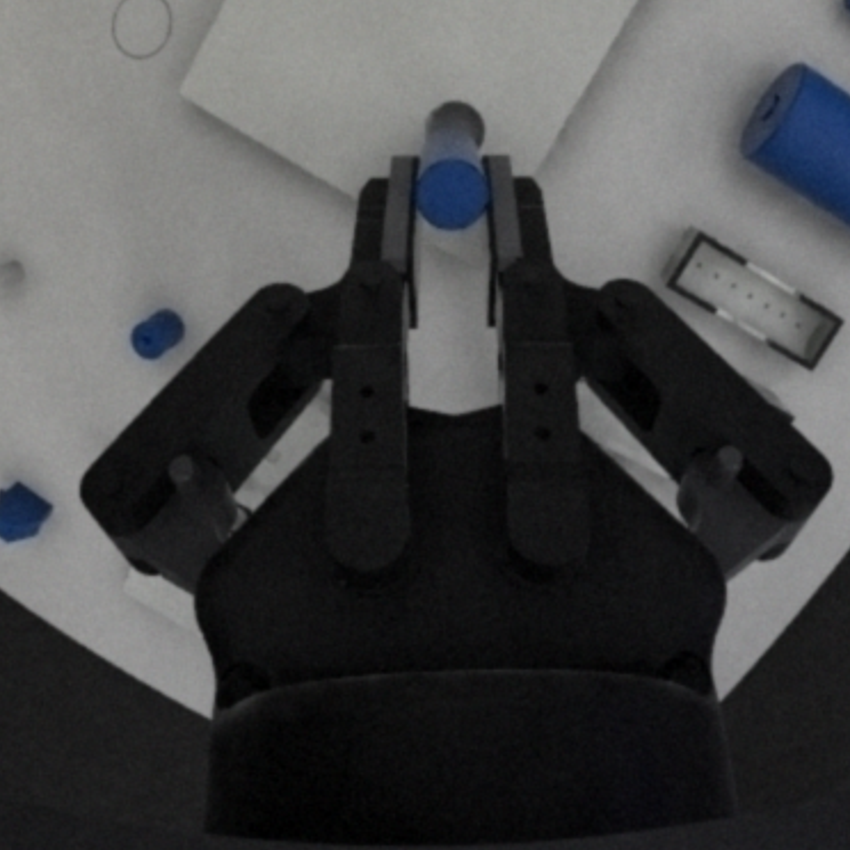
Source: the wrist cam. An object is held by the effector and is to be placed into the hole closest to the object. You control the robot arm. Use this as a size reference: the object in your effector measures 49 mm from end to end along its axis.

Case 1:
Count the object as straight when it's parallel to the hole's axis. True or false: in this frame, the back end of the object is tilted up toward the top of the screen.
False
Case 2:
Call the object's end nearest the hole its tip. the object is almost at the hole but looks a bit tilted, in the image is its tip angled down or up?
its tip is angled up.
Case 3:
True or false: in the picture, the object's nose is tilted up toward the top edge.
True
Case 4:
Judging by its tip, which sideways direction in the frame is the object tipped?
Left
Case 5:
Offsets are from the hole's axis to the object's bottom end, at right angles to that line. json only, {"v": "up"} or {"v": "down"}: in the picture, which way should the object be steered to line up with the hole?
{"v": "up"}
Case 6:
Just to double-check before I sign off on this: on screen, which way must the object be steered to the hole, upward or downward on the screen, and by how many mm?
Upward, 6.6 mm
